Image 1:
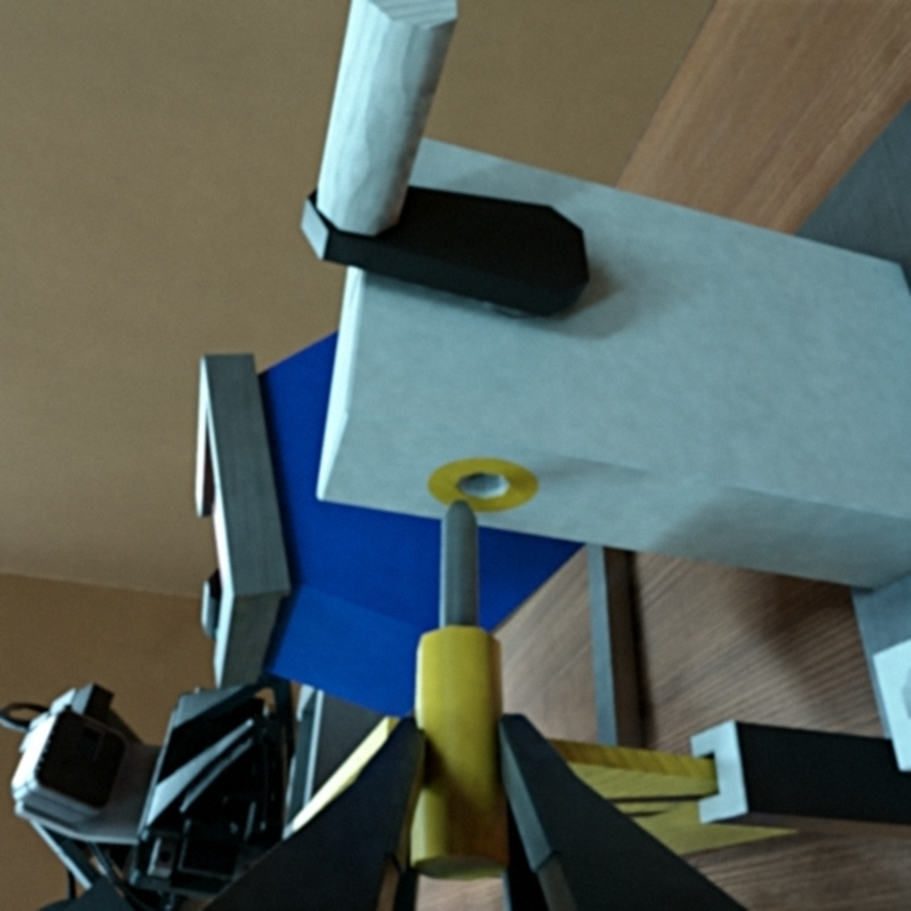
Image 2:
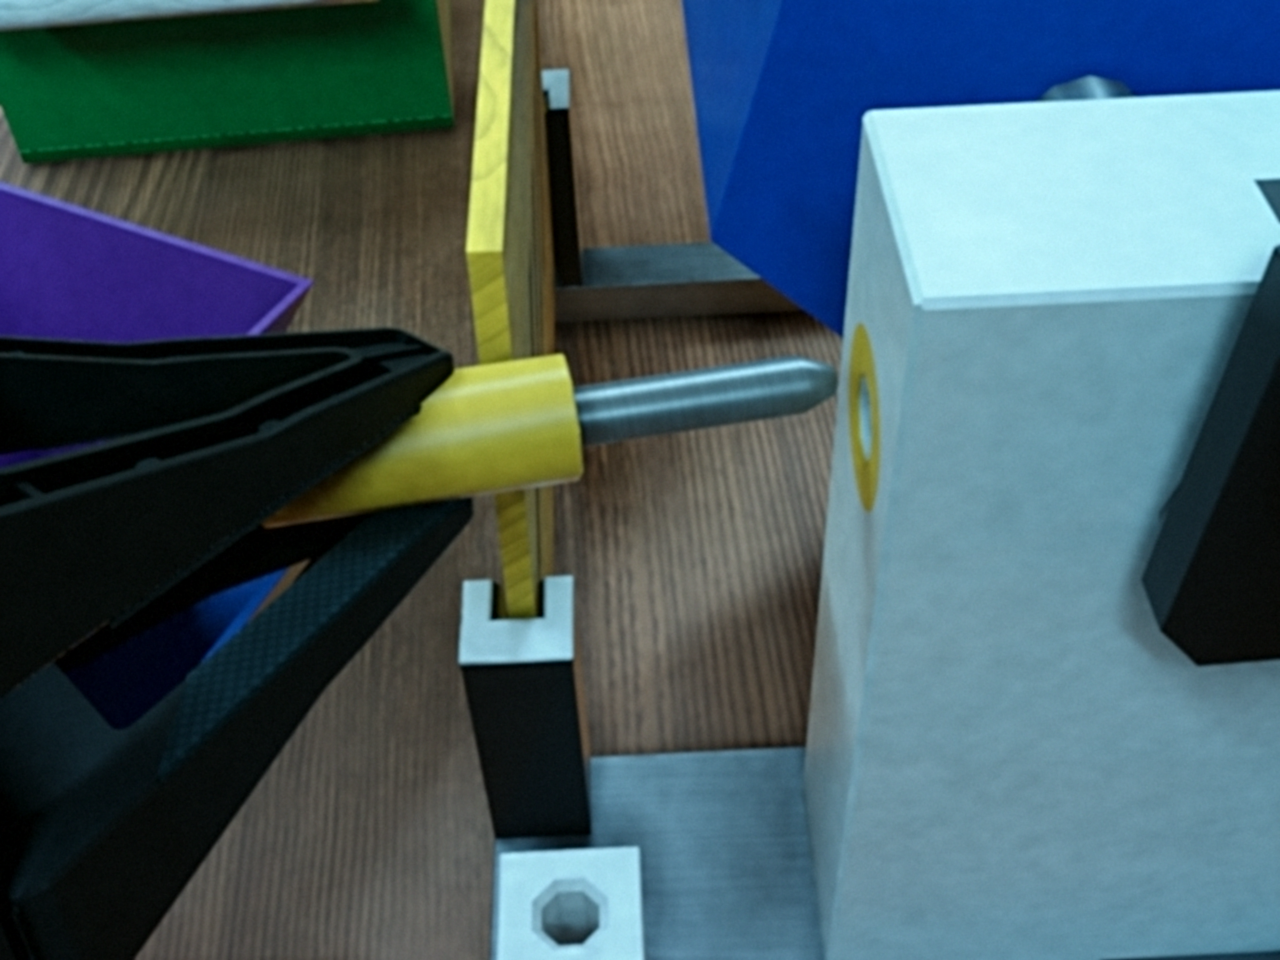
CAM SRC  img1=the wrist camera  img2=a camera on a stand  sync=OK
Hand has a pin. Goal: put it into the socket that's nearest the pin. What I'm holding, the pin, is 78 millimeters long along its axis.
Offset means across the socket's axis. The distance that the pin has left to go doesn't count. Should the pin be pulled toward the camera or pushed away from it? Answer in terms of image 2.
pushed
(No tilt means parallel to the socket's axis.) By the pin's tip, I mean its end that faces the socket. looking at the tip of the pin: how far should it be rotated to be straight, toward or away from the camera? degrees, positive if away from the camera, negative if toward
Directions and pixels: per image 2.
-7°
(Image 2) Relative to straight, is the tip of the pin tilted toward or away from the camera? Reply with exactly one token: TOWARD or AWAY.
AWAY
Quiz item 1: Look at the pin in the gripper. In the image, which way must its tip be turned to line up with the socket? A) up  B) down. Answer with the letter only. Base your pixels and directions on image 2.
B
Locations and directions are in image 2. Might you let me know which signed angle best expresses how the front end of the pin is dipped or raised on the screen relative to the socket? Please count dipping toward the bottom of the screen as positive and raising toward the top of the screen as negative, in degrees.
-5°
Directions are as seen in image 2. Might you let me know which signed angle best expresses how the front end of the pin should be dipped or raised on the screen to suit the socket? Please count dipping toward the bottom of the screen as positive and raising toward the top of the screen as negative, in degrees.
+5°
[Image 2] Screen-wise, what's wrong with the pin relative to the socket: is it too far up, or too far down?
It's too far up on the screen.
